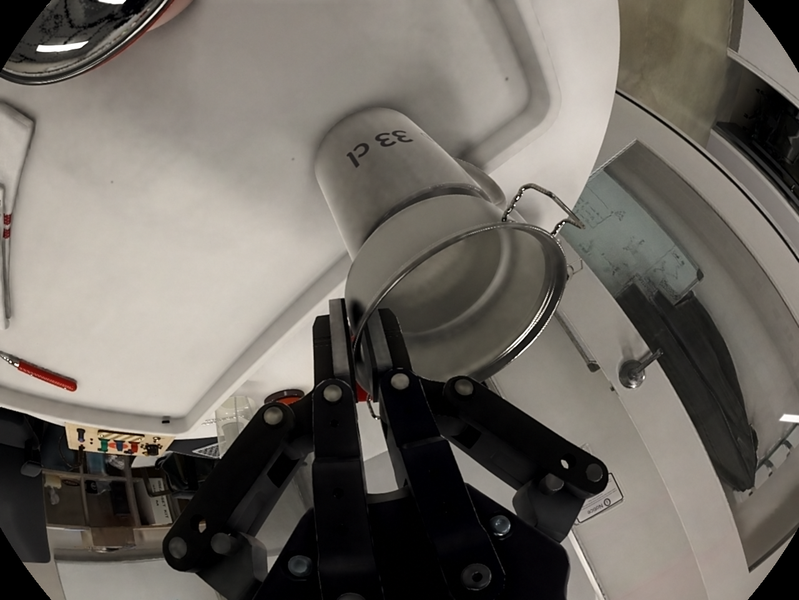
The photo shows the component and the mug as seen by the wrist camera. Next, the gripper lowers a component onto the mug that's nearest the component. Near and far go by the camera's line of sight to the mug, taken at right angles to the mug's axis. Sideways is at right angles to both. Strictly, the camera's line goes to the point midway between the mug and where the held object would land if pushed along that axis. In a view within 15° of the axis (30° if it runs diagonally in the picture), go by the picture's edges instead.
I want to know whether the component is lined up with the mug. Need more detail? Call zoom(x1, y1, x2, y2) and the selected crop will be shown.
zoom(270, 60, 570, 360)
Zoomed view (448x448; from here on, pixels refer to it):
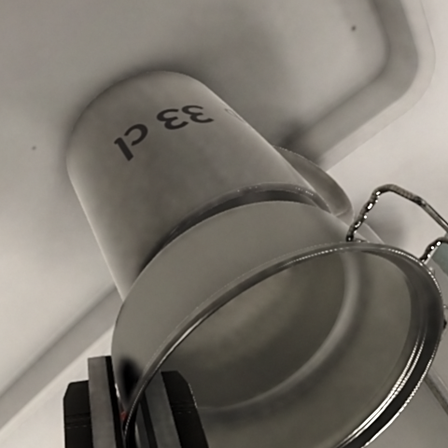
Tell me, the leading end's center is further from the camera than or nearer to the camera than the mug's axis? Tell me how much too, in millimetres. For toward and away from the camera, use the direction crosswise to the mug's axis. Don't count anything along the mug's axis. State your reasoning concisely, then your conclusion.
Leading end at (244, 323), mug at (239, 280)
Gap along the axis ≈ 19.2 mm
Pushed straight on, it lands at (219, 282)
Its miss has a component of 8.9 px nearer to the camera
Scale that way ≈ 1.71 px/mm
Offset = 8.9 / 1.71 = 5.2 mm
Final answer: 5.2 mm nearer
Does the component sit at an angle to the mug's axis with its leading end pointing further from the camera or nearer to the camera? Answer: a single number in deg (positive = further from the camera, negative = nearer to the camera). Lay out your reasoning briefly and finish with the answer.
If it were straight, the component would be seen about 59° from end-on
It's seen about 47° from end-on
Its rear end leans 59 - 47 = 12° nearer to the camera, so its leading end points further from the camera
Final answer: 12
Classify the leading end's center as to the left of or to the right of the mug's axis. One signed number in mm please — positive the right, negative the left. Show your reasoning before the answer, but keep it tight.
Leading end at (244, 323), mug at (239, 280)
Gap along the axis ≈ 19.2 mm
Pushed straight on, it lands at (219, 282)
Its miss has a component of 18.9 px to the left
Scale that way ≈ 2.86 px/mm
Offset = 18.9 / 2.86 = 6.6 mm
Final answer: -6.6
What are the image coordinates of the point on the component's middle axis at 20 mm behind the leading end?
(272, 364)
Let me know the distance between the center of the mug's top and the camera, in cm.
16.8 cm
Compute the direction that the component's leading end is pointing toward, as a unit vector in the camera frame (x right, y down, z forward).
[-0.35, -0.65, 0.68]
